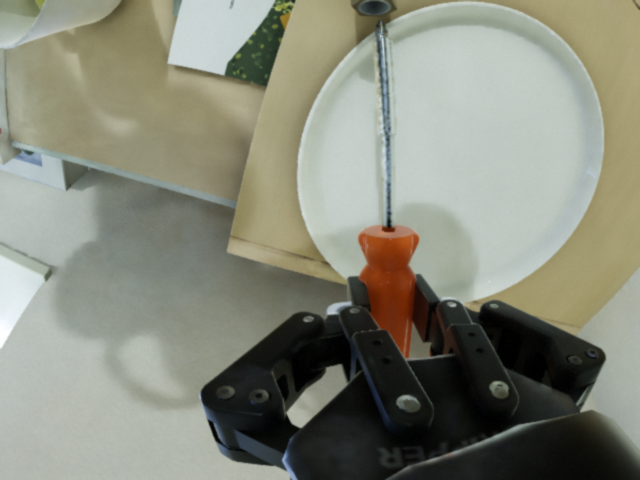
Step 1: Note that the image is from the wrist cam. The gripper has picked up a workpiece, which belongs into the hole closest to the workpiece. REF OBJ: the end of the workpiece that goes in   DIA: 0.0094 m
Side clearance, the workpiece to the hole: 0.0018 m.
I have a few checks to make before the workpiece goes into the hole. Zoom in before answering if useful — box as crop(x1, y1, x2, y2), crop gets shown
crop(320, 0, 420, 100)
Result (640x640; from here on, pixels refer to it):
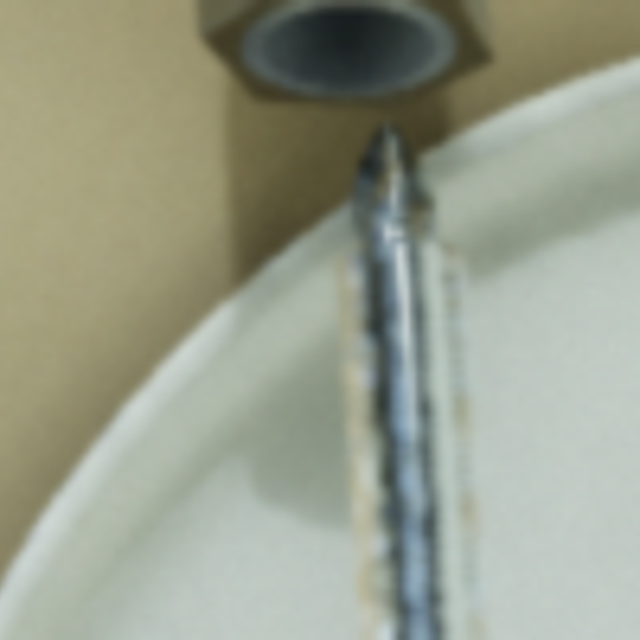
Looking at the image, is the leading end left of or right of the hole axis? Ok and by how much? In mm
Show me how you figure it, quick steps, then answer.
Leading end at (386, 125), hole at (348, 47)
Gap along the axis ≈ 5.6 mm
Pushed straight in, it lands at (381, 65)
Its miss has a component of 30.8 px right
Scale that way ≈ 13.49 px/mm
Offset = 30.8 / 13.49 = 2.3 mm
Answer: right, 2.3 mm
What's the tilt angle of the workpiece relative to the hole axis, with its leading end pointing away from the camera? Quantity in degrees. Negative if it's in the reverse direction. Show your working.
If it were straight, the workpiece would be seen about 61° from end-on
It's seen about 67° from end-on
Its rear end leans 67 - 61 = 6° away from the camera, so its leading end points toward the camera
Answer: -6
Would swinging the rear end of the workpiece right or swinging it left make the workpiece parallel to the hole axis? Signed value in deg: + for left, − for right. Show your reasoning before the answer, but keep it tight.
Leading end at (386, 125)
30 mm back along its center line: (415, 494)
If it were straight, that would be at (412, 483)
The difference has a component of 2.8 px right
At about 13.93 px/mm, that's 2.8 / 13.93 = 0.2 mm
Its rear end leans asin(0.2 / 30) = 0° that way
Answer: 0
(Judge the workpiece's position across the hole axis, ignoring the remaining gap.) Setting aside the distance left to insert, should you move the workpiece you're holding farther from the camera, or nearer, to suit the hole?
Nearer
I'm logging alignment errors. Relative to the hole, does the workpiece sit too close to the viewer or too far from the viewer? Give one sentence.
It sits too far from the viewer.
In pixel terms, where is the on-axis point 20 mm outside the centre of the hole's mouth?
(366, 275)
